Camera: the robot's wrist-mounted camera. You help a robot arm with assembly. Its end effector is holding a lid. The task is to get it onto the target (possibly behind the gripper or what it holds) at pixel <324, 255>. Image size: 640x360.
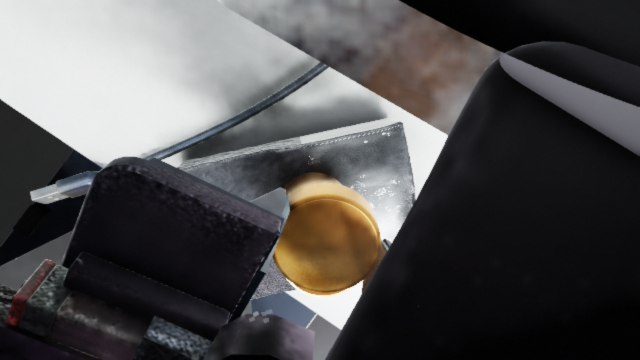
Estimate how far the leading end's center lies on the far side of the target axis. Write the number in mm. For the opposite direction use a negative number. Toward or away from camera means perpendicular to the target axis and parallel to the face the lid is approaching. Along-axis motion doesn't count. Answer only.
-9.8

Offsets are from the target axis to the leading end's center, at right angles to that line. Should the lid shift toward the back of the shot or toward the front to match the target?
Toward the back

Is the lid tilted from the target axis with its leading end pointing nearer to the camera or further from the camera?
Nearer

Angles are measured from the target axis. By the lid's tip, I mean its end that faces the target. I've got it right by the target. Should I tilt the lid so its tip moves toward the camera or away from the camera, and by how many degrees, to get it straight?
Tip away from the camera, 8°
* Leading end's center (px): (325, 231)
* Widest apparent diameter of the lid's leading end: 105 px
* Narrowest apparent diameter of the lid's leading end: 93 px
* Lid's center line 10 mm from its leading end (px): (325, 246)
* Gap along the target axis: 5.6 mm
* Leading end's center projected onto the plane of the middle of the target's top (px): (323, 226)
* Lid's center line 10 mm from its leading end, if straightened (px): (328, 241)
